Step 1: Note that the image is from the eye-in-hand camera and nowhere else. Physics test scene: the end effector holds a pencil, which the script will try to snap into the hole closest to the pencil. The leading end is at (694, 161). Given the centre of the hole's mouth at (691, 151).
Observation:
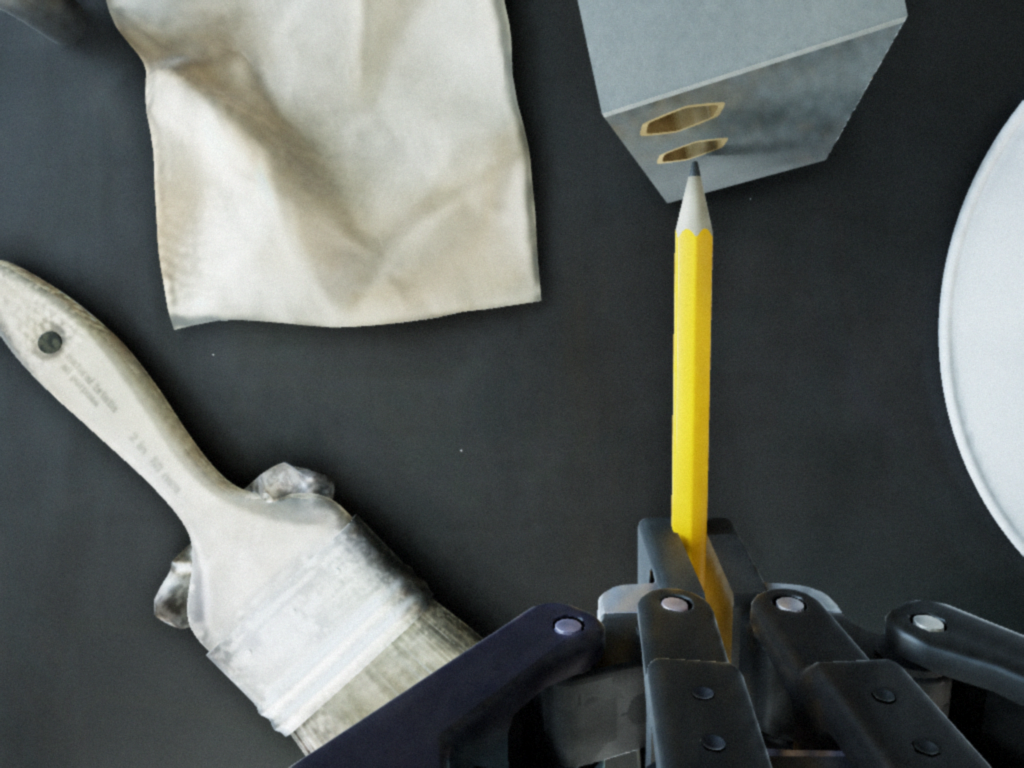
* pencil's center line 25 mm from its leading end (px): (692, 287)
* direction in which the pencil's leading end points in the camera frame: [-0.02, -0.99, -0.15]
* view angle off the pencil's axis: 82 deg
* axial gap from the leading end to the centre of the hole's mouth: 2 mm
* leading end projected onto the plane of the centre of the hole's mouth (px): (692, 150)
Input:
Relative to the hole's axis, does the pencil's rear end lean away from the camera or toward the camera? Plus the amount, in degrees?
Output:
3 deg away
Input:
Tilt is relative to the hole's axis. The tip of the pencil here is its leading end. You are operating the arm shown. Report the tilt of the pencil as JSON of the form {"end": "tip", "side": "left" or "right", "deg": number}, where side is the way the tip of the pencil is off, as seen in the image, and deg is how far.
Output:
{"end": "tip", "side": "right", "deg": 13}
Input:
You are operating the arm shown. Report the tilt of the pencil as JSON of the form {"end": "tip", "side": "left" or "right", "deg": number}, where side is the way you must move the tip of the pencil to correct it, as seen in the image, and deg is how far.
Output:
{"end": "tip", "side": "left", "deg": 13}
